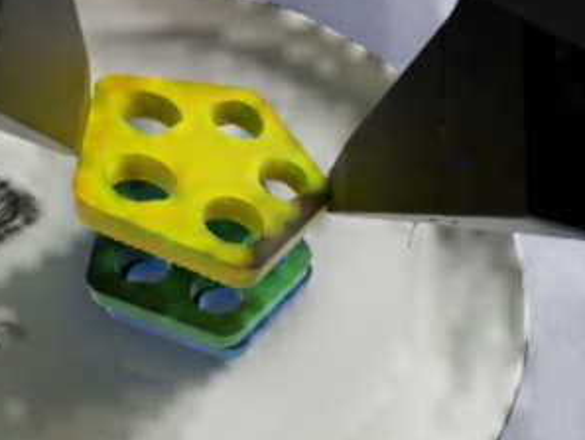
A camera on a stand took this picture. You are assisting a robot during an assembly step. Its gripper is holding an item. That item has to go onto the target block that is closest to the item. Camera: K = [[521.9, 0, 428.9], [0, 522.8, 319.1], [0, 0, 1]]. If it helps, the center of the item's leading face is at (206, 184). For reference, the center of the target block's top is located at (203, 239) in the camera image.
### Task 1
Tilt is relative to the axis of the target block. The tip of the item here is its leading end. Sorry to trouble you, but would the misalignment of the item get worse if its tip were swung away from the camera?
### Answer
No

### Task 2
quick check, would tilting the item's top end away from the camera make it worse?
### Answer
yes

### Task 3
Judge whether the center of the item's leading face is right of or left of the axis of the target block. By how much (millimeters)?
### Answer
1 mm right

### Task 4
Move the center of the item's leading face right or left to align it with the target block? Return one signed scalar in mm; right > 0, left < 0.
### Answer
-1

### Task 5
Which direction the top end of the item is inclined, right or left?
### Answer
It is inclined to the right.

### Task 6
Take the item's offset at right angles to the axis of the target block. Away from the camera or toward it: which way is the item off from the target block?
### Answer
away

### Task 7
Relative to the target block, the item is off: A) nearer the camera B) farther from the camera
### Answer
B
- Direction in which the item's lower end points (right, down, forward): [-0.47, 0.45, 0.75]
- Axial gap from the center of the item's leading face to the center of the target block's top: 18 mm
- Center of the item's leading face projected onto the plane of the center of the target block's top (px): (206, 228)
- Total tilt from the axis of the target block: 8°
